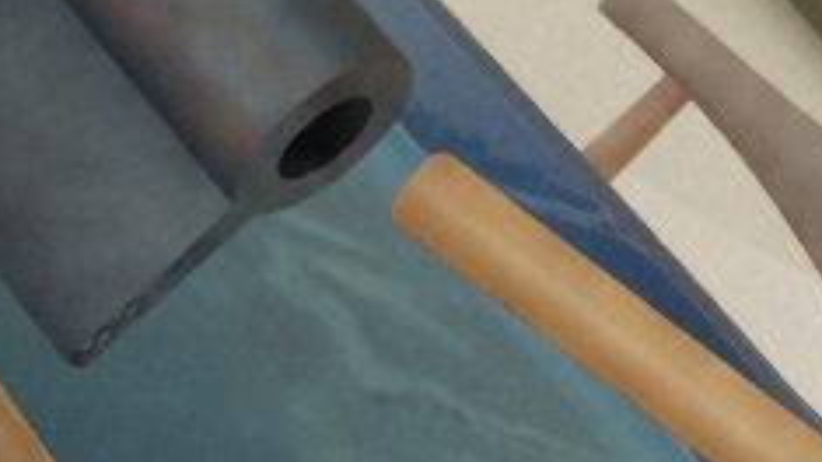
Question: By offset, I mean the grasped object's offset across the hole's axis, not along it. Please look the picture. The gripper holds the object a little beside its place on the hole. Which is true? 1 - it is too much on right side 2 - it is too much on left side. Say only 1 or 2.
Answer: 1
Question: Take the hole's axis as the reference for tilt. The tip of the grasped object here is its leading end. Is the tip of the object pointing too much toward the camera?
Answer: Yes
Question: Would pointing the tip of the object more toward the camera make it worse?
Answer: Yes
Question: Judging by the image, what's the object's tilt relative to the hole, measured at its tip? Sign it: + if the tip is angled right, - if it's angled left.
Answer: -12°
